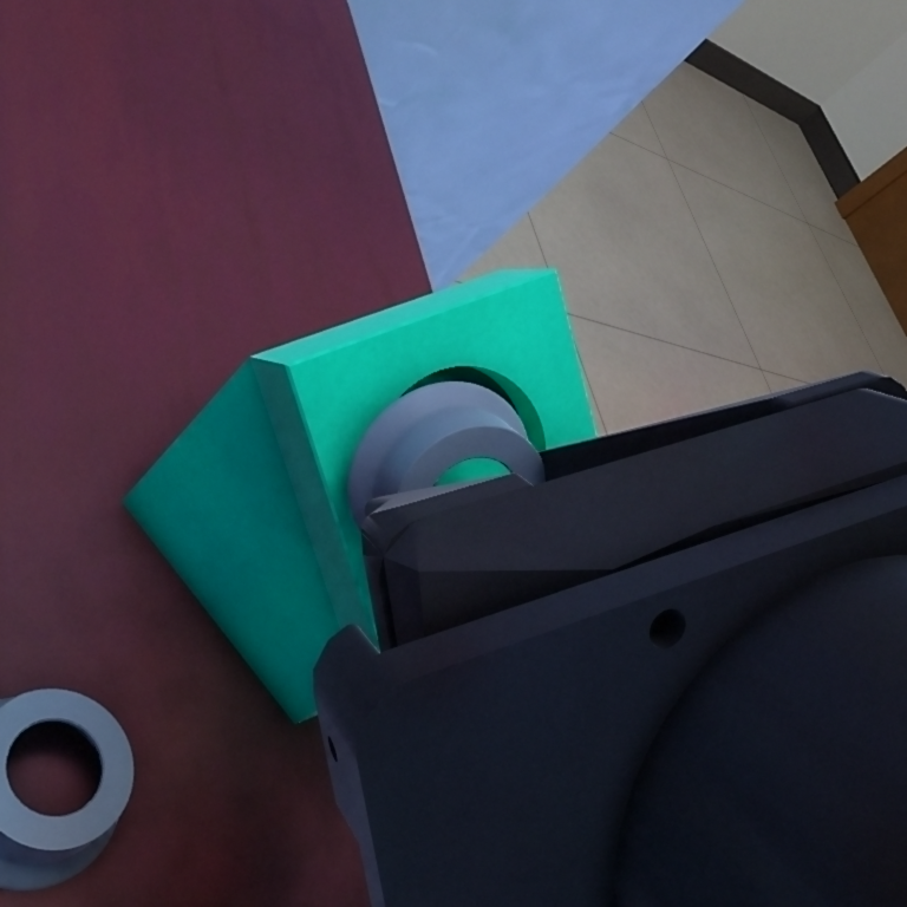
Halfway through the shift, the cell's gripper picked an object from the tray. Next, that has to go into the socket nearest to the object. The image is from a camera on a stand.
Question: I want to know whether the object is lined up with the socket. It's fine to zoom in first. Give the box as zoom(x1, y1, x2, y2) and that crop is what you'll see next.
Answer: zoom(210, 310, 620, 720)
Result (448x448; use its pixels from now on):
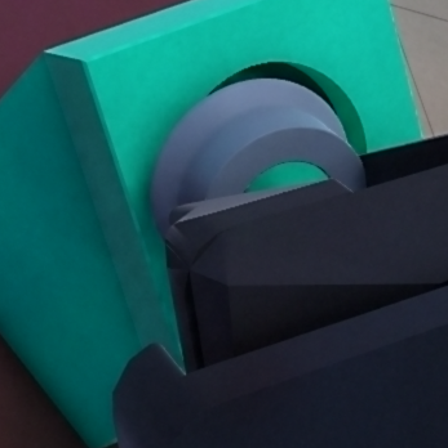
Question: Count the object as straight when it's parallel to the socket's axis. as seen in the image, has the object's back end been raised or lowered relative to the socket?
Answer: it's been lowered.
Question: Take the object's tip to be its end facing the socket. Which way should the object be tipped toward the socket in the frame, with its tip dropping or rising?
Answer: dropping
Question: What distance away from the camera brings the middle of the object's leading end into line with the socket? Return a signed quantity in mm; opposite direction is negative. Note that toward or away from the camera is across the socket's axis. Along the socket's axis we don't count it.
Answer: 7.0
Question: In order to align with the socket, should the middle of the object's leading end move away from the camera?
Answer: yes
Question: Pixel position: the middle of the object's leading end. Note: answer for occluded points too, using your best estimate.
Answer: x=251, y=180
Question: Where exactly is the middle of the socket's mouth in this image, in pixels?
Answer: x=276, y=166
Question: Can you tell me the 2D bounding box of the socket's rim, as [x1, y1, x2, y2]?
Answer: [178, 61, 367, 268]
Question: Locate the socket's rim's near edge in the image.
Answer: x=184, y=134
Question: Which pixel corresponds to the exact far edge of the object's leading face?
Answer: x=336, y=207
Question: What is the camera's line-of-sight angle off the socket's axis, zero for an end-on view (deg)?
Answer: 28°
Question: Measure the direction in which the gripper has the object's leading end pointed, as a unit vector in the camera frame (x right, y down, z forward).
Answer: [-0.40, -0.36, 0.84]
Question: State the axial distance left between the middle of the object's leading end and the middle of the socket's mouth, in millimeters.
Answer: 6.3 mm
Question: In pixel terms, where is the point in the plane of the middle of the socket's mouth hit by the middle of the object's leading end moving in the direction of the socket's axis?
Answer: x=237, y=174
